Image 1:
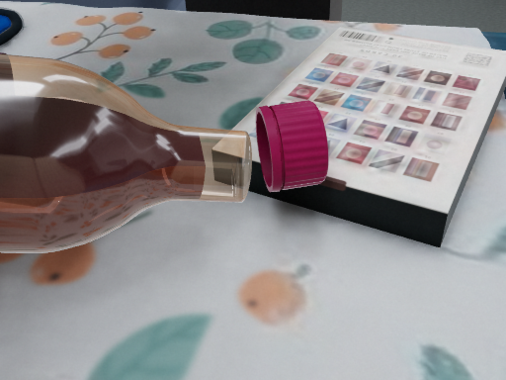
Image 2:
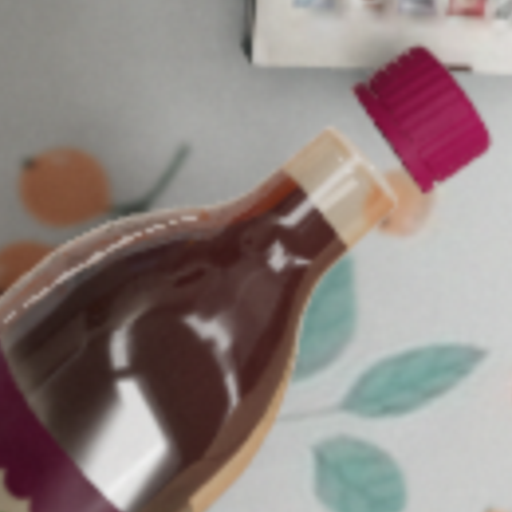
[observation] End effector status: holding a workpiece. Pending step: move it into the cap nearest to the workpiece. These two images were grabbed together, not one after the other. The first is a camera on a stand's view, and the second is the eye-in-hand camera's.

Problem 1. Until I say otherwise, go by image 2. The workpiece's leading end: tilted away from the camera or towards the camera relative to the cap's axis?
Away
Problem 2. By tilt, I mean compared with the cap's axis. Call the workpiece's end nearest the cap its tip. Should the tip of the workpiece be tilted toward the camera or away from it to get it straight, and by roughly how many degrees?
Toward the camera, 13°
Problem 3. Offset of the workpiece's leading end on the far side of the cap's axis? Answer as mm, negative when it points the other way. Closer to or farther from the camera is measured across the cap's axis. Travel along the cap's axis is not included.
5
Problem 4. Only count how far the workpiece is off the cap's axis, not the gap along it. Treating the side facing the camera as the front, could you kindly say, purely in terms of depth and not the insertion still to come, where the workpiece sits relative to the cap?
Behind it
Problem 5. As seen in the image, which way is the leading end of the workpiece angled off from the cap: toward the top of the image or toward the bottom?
top
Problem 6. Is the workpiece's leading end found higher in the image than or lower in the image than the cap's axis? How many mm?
Lower, 1 mm
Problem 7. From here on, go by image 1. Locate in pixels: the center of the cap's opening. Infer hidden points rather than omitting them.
(264, 149)
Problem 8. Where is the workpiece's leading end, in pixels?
(242, 166)
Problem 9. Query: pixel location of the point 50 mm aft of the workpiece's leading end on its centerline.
(95, 158)
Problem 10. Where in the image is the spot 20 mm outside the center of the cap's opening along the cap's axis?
(208, 158)
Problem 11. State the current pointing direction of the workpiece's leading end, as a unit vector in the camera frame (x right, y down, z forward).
[0.96, 0.04, 0.27]
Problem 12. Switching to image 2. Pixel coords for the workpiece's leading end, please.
(361, 165)
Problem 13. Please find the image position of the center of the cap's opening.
(387, 140)
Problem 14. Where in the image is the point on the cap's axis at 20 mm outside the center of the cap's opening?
(319, 189)
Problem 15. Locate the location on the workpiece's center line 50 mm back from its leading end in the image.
(201, 314)
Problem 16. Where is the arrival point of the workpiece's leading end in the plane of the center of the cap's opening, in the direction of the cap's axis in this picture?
(390, 145)
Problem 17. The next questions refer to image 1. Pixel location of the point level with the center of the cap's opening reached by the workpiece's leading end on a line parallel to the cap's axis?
(266, 163)
